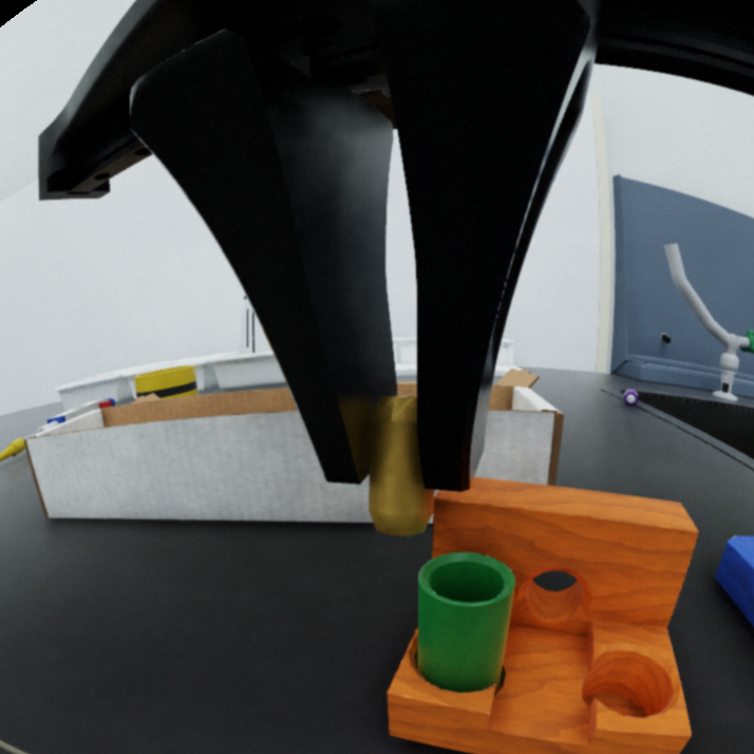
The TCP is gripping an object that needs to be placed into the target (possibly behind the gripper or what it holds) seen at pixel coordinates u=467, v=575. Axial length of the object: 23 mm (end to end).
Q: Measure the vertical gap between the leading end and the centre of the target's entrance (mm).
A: 9.0 mm

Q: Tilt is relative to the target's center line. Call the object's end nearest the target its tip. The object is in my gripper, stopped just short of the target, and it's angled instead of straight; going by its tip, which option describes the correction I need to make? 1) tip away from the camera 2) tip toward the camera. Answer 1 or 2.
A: 1

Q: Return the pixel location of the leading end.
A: (399, 530)

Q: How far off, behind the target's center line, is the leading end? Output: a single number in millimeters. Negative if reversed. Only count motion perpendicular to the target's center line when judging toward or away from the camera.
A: 0.3

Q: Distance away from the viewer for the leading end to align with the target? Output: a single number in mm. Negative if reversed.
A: -0.3

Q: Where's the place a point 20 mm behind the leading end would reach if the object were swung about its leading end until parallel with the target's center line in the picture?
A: (397, 417)

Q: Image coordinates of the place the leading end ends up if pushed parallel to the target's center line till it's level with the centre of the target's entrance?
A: (400, 573)

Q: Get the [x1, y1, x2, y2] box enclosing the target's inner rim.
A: [425, 554, 508, 600]

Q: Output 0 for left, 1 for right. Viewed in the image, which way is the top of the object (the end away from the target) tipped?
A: 1

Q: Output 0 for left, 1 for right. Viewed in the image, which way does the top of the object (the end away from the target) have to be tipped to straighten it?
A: 0

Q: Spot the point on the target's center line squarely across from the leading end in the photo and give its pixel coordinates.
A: (470, 532)

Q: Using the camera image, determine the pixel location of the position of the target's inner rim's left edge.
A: (425, 574)
